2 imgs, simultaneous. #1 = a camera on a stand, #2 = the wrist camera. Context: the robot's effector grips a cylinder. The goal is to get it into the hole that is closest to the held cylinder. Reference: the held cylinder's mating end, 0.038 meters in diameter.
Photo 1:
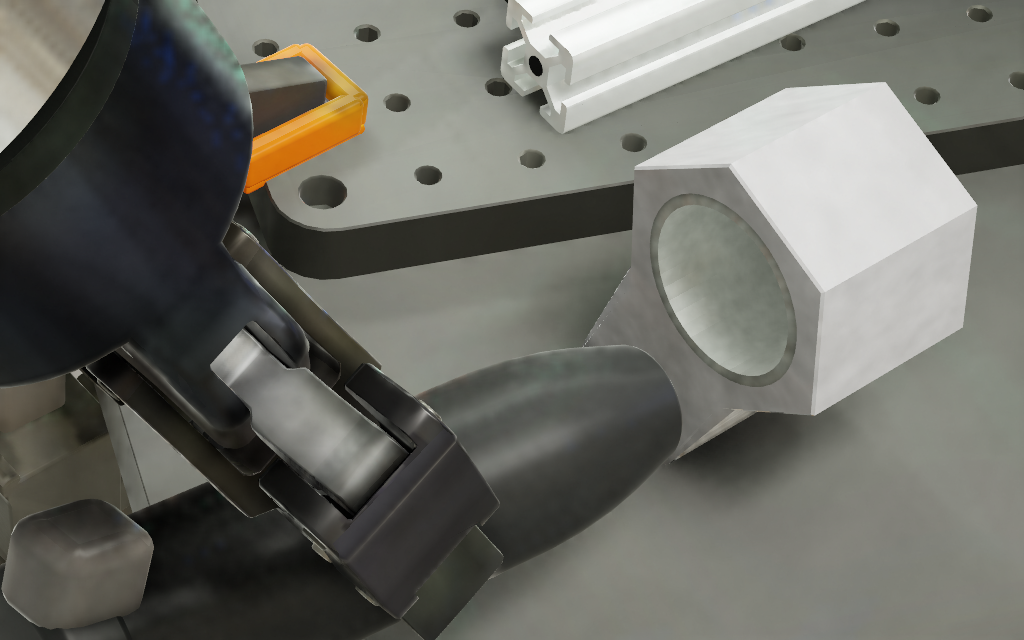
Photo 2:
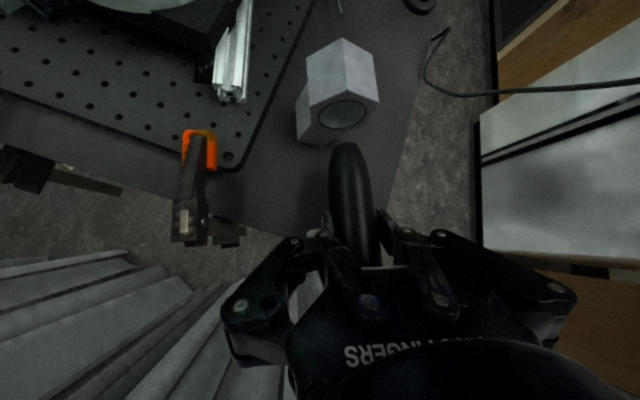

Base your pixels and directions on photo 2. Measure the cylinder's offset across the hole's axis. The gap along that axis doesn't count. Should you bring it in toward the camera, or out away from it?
In toward the camera
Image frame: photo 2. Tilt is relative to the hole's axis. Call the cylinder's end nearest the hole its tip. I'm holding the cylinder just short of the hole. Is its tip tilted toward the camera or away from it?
Away from the camera.
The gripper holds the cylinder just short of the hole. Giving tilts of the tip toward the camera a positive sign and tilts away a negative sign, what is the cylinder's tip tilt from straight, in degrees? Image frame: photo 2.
-6°
